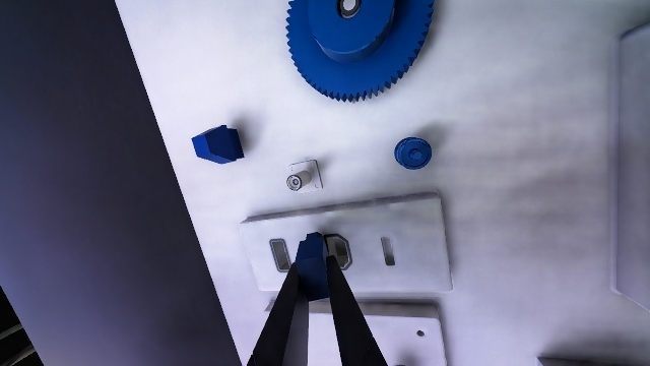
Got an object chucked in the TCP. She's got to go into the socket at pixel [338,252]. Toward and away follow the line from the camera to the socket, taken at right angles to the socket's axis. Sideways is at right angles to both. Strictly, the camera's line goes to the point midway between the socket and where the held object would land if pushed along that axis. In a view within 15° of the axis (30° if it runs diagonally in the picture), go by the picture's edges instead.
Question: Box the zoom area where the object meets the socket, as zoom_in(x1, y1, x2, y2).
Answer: zoom_in(280, 180, 390, 290)
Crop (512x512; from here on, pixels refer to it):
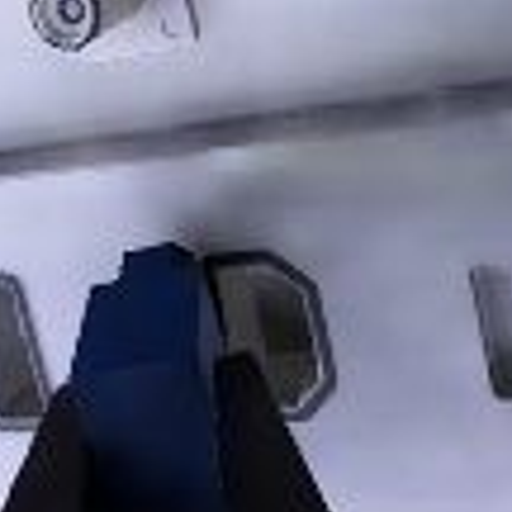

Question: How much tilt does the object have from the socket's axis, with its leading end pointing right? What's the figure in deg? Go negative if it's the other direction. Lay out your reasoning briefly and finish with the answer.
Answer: Leading end at [173, 305]
20 mm back along its center line: [165, 418]
If it were straight, that would be at [112, 409]
The difference has a component of 52.0 px right
At about 10.22 px/mm, that's 52.0 / 10.22 = 5.1 mm
Its back end leans asin(5.1 / 20) = 15° that way, so its leading end points left
Answer: -15

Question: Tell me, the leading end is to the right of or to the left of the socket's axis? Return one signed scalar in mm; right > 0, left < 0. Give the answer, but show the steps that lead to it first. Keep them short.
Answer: Leading end at [173, 305], socket at [270, 337]
Gap along the axis ≈ 2.9 mm
Pushed straight in, it lands at [181, 293]
Its miss has a component of 99.7 px left
Scale that way ≈ 8.31 px/mm
Offset = 99.7 / 8.31 = 12.0 mm
Answer: -12.0

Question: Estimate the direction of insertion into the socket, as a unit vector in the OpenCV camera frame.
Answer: [0.27, -0.21, 0.94]

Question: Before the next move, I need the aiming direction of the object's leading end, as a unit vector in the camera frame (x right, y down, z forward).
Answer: [0.00, -0.24, 0.97]

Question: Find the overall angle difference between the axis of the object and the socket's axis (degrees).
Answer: 15°
